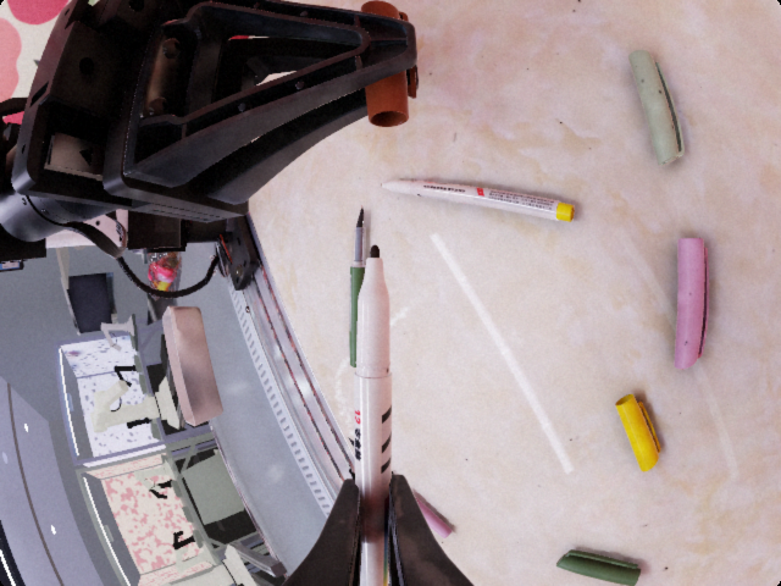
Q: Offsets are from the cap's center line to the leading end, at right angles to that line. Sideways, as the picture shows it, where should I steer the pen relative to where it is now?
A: Further right
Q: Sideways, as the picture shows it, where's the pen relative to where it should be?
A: Too far left
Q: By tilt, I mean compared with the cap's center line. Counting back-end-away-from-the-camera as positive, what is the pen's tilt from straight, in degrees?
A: -2.3 degrees
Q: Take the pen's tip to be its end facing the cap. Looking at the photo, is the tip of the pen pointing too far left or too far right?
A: It's pointing too far right.
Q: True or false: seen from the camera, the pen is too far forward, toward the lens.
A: False
